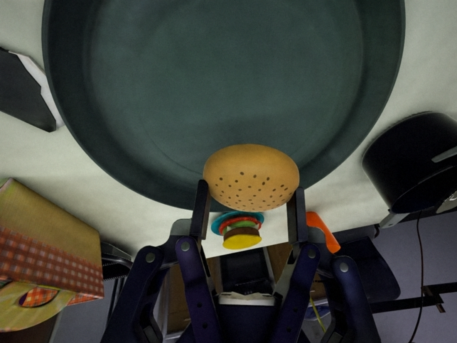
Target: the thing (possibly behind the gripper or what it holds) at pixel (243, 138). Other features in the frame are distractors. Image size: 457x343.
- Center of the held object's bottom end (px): [251, 176]
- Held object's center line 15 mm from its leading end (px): [249, 193]
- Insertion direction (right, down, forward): [-0.18, -0.79, 0.59]
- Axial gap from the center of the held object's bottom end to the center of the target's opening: 41.6 mm
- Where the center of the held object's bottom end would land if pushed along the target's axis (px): [241, 139]

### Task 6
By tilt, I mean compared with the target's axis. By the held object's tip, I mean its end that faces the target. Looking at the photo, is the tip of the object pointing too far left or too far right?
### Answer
It's pointing too far right.

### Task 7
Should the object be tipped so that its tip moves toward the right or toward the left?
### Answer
Its tip should move toward the left.

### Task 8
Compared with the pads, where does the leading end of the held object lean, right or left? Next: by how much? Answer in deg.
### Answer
2 degrees right

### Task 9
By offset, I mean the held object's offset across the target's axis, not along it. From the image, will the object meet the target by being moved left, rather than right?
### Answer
No

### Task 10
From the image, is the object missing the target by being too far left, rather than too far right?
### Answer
Yes
